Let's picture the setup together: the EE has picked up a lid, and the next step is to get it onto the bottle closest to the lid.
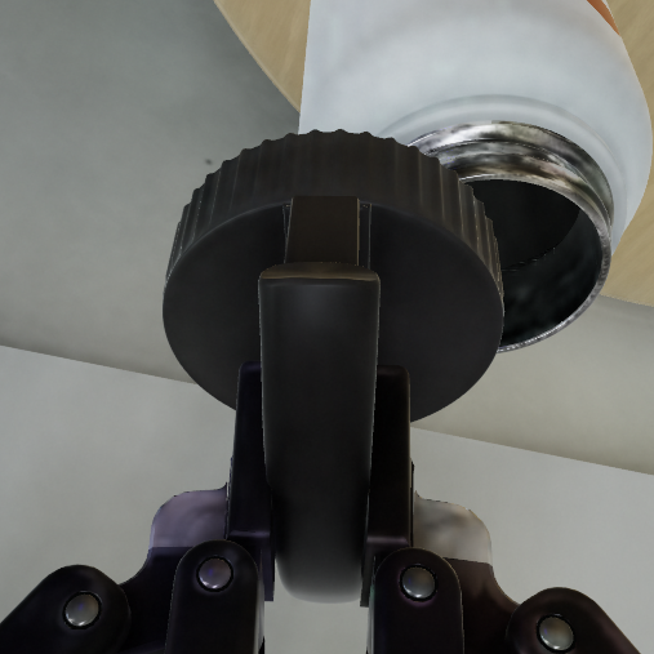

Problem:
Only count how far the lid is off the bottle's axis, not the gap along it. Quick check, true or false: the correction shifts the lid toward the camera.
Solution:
False
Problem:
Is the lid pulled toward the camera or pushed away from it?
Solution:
pulled
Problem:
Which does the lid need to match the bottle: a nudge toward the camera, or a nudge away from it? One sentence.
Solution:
It needs a nudge away from the camera.
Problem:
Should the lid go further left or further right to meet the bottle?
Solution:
right
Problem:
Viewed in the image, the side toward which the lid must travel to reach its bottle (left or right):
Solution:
Right
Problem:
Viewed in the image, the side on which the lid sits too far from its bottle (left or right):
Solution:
Left
